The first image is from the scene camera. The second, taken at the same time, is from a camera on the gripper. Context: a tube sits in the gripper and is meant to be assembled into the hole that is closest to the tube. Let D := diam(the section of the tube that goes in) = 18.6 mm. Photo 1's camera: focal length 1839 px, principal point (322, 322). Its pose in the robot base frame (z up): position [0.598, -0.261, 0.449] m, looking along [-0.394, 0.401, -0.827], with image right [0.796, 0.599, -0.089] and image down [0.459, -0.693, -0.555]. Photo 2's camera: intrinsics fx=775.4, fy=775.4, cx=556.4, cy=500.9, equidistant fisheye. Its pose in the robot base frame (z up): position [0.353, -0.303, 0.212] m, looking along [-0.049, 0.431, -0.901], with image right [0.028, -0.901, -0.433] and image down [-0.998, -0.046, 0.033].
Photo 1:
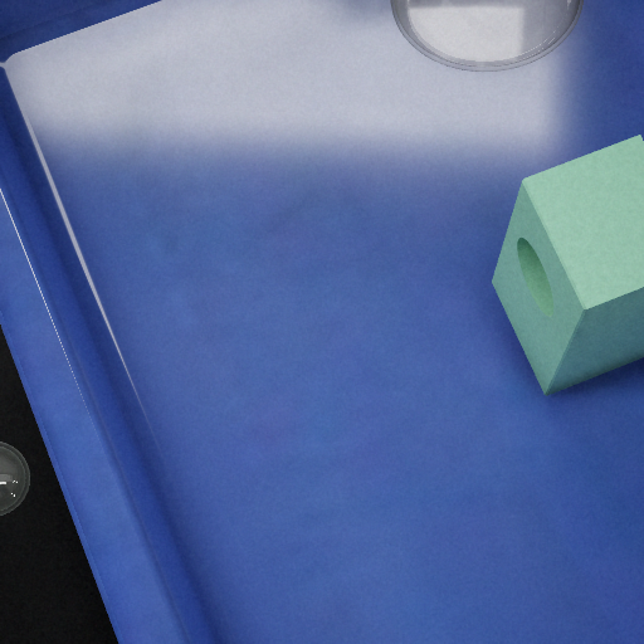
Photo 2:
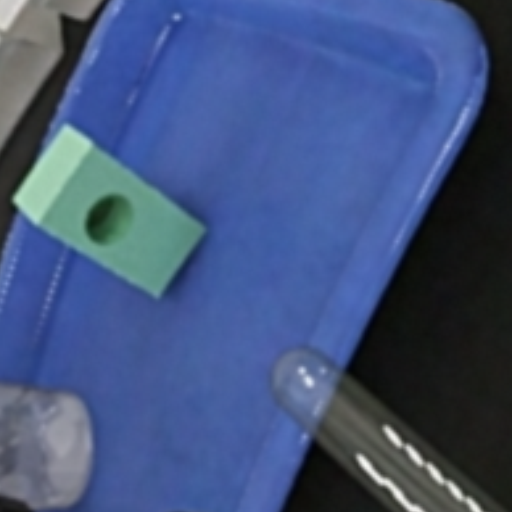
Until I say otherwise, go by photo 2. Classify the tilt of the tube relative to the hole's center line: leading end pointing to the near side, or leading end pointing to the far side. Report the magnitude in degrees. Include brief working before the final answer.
If it were straight, the tube would be seen about 48° from end-on
It's seen about 58° from end-on
Its tail end leans 58 - 48 = 10° to the far side, so its leading end points to the near side
So: 10° to the near side
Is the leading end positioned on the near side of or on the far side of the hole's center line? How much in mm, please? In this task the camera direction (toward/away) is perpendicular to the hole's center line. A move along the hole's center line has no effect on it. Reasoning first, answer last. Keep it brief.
Photo 2: leading end at (282, 361), hole at (109, 219)
Photo 1: leading end at (27, 465), hole at (535, 277)
Let g be the gap along the axis, d the offset away from photo 2's camera, and s the offset downward in photo 2
s ≈ -0.4 mm
In photo 2 it looks 61.3 mm out along the axis: 0.52 g + 0.86 d = 61.3
In photo 1 it looks 131.8 mm out along the axis: 0.97 g + 0.25 d + 0.05 s = 131.8
Solving: g = 139.2 mm, d = -12.9 mm
So: 12.9 mm to the near side
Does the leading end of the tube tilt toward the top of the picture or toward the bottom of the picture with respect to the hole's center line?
up
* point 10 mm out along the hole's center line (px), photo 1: (500, 290)
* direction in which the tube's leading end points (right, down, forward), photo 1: [0.94, -0.35, -0.04]
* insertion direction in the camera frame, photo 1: [0.92, -0.36, 0.14]
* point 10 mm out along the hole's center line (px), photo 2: (119, 227)
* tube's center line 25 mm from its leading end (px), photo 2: (341, 416)
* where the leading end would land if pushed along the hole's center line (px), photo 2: (91, 202)
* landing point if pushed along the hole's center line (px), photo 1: (544, 265)
